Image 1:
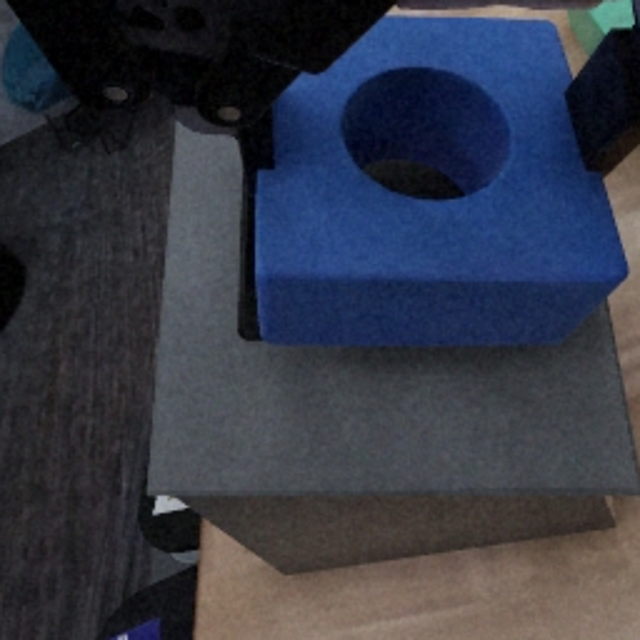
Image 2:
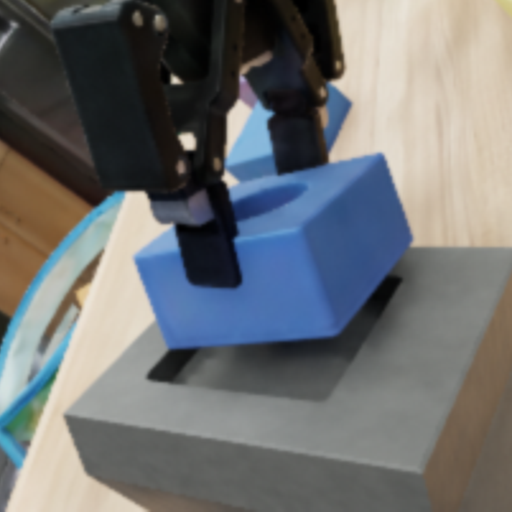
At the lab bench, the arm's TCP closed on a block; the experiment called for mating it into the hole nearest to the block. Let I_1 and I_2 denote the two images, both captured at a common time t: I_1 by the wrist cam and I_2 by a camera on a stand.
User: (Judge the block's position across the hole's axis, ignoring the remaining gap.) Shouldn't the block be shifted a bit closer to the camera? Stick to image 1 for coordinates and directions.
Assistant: No
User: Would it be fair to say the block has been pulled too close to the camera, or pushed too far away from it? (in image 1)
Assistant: pulled
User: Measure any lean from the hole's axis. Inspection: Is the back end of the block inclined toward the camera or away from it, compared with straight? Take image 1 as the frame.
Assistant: The back end is inclined 9° away from the camera.
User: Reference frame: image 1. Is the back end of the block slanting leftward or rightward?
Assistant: It slants rightward.
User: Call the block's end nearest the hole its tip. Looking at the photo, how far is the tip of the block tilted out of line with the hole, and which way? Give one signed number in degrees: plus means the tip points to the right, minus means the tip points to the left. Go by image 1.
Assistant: -3°
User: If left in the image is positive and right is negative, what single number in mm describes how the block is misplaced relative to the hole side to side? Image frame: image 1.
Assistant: -8.6 mm
